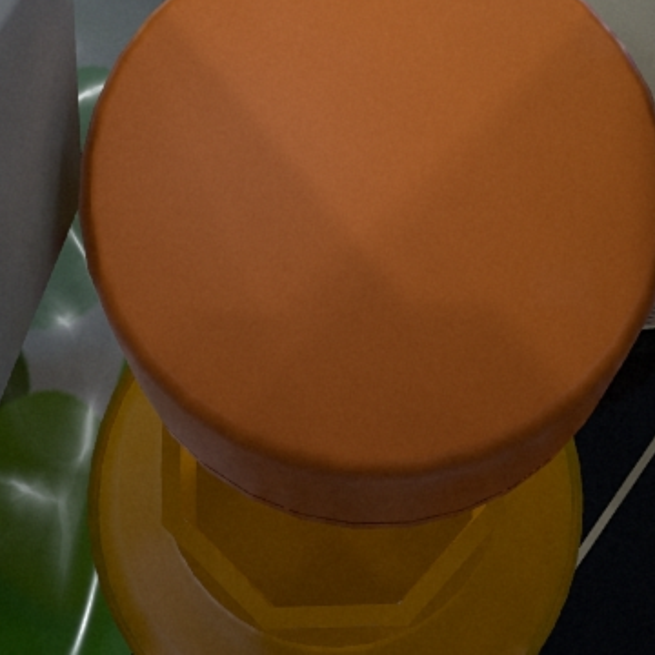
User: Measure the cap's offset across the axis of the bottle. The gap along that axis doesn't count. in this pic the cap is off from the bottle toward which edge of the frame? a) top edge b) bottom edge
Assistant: a
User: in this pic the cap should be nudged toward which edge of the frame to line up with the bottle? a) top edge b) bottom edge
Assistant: b
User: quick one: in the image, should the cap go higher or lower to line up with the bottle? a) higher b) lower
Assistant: b
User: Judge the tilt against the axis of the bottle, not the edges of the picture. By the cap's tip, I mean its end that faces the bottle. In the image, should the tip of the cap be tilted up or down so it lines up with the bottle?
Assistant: up
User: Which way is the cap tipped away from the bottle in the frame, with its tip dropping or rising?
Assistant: dropping
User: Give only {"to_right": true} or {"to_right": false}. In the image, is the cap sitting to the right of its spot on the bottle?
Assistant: {"to_right": true}
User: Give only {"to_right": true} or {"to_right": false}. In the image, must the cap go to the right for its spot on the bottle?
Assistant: {"to_right": false}
